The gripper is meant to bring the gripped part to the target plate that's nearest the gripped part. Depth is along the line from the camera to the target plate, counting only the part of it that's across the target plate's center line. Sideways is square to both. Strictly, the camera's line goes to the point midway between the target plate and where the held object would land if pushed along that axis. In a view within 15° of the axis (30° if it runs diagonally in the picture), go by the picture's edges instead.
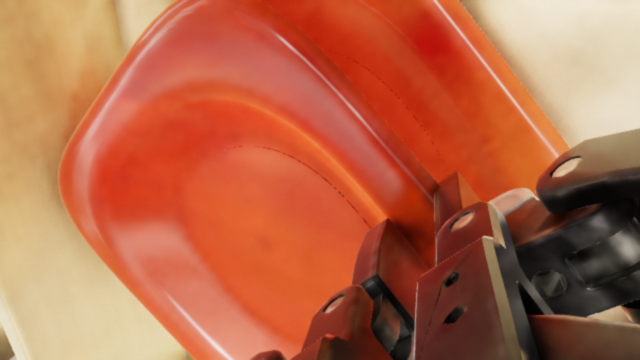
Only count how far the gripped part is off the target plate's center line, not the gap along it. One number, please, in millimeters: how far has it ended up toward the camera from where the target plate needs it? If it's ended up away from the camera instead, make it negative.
-9.1 mm

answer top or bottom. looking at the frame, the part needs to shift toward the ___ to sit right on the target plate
top

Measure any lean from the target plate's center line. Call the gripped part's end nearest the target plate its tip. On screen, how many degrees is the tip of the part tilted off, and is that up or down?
4.4°, up

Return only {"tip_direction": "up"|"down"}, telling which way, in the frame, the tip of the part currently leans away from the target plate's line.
{"tip_direction": "up"}

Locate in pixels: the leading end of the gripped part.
[284, 251]

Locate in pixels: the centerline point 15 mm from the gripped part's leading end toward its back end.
[259, 281]

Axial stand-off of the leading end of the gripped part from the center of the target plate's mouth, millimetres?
22.8 mm

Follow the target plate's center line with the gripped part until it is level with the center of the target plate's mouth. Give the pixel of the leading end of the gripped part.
[321, 215]
